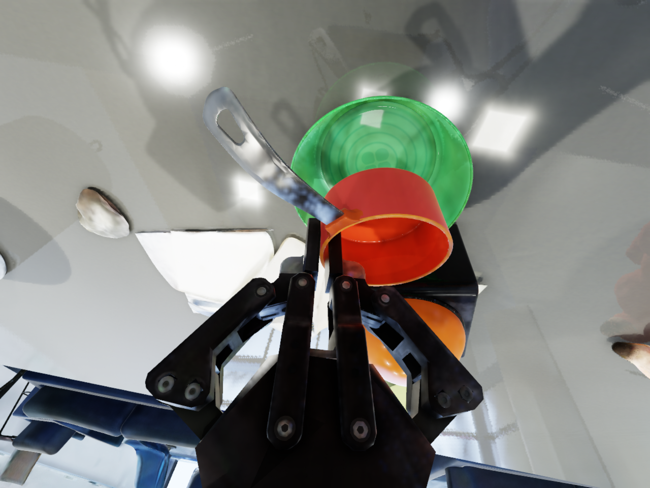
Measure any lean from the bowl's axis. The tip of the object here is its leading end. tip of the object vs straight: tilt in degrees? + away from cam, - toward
-15.5°
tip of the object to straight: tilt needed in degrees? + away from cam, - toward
+15.5°
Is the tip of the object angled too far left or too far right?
Too far left
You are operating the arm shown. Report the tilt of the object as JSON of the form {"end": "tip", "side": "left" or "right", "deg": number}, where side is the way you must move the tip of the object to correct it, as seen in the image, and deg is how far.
{"end": "tip", "side": "right", "deg": 7.8}
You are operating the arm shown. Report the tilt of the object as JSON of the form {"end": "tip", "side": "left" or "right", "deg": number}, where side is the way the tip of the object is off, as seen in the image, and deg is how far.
{"end": "tip", "side": "left", "deg": 7.8}
